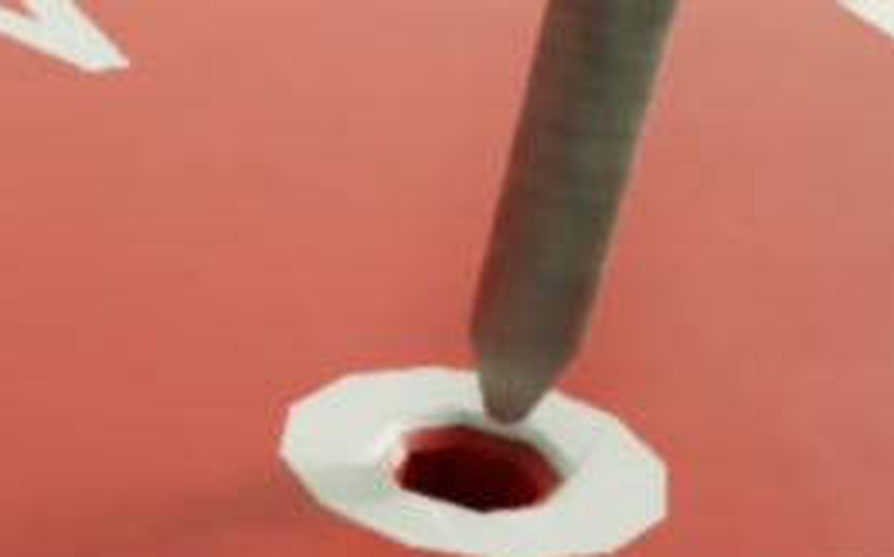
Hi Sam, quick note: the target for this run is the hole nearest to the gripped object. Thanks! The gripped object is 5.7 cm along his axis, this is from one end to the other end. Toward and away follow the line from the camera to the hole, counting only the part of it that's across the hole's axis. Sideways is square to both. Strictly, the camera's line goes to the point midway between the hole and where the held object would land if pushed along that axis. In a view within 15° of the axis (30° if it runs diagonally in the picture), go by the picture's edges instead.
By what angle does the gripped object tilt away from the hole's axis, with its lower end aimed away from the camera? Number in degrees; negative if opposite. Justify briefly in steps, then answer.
If it were straight, the gripped object would be seen about 62° from end-on
It's seen about 64° from end-on
Its rear end leans 64 - 62 = 2° away from the camera, so its lower end points towards the camera
Final answer: -2

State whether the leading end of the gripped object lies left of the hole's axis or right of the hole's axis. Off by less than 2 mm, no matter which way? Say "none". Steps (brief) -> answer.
Lower end at (504, 418), hole at (472, 459)
Gap along the axis ≈ 2.1 mm
Pushed straight in, it lands at (495, 452)
Its miss has a component of 20.7 px right
Scale that way ≈ 19.25 px/mm
Offset = 20.7 / 19.25 = 1.1 mm
Final answer: none

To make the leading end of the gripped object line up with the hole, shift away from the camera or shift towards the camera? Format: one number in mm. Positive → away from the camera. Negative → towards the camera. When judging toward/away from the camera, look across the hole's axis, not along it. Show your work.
Lower end at (504, 418), hole at (472, 459)
Gap along the axis ≈ 2.1 mm
Pushed straight in, it lands at (495, 452)
Its miss has a component of 11.4 px away from the camera
Scale that way ≈ 8.99 px/mm
Offset = 11.4 / 8.99 = 1.3 mm
Final answer: -1.3

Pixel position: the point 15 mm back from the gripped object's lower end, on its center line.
(573, 150)
